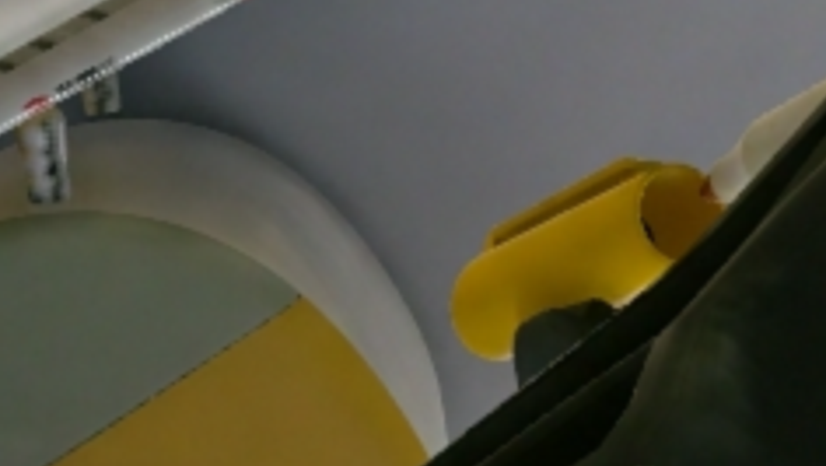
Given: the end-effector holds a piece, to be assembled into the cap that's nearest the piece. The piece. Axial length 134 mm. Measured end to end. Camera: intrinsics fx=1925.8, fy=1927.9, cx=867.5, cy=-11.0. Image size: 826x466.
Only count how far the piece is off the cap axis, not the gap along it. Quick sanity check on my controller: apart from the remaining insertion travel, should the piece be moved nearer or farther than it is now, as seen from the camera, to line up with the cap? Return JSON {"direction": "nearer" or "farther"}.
{"direction": "nearer"}
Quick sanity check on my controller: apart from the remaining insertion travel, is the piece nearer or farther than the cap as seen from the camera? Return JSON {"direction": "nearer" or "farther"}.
{"direction": "farther"}
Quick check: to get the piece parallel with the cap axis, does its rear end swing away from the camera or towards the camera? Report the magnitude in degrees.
0°
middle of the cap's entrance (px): x=681, y=215
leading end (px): x=703, y=193
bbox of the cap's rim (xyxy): [640, 169, 722, 262]
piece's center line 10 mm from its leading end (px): x=758, y=165
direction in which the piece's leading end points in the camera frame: [-0.58, 0.34, 0.74]
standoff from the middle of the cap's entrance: 0.8 mm
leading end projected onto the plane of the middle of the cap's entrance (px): x=698, y=195
